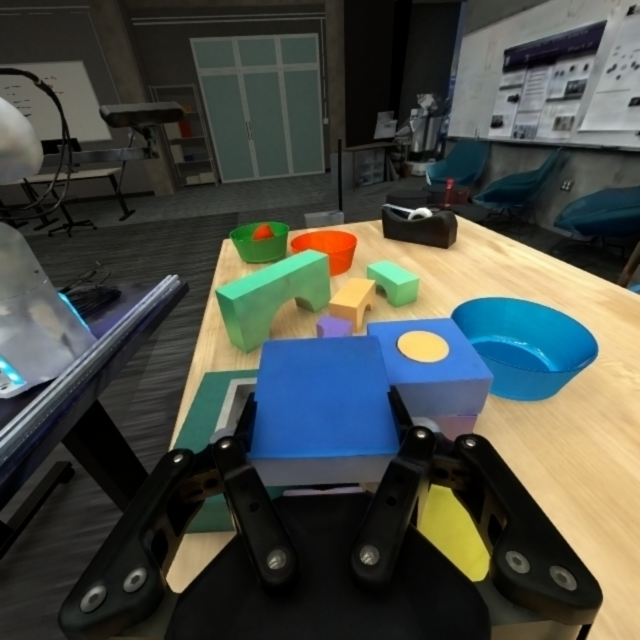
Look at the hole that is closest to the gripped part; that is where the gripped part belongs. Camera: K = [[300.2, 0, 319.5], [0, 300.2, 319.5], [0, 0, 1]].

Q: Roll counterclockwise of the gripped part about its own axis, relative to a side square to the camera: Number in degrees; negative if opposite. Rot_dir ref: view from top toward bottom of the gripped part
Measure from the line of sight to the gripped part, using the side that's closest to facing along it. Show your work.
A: Across its bottom, its midline runs from x=266, y=423 to x=382, y=417
Square to the camera, that would run from x=266, y=425 to x=382, y=415
So it's rolled about 2° clockwise
Answer: -2

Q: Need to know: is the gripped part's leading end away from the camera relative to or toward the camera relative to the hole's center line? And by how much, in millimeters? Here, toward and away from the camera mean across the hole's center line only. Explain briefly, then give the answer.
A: Bottom at x=324, y=420, hole at x=278, y=420
Gap along the axis ≈ 27.4 mm
Pushed straight in, it lands at x=326, y=445
Its miss has a component of 34.6 px toward the camera
Scale that way ≈ 1.18 px/mm
Offset = 34.6 / 1.18 = 29.3 mm
Answer: toward, 29.3 mm

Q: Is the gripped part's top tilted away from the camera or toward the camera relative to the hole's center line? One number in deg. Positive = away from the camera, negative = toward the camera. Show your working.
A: If it were straight, the gripped part would be seen about 38° from end-on
It's seen about 29° from end-on
Its top leans 38 - 29 = 9° toward the camera, so its bottom points away from the camera
Answer: -9

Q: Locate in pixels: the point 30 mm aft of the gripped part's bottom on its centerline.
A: x=322, y=393

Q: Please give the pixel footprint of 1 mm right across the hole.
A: 1.3

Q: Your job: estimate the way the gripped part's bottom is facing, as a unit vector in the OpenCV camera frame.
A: [0.05, 0.73, 0.68]
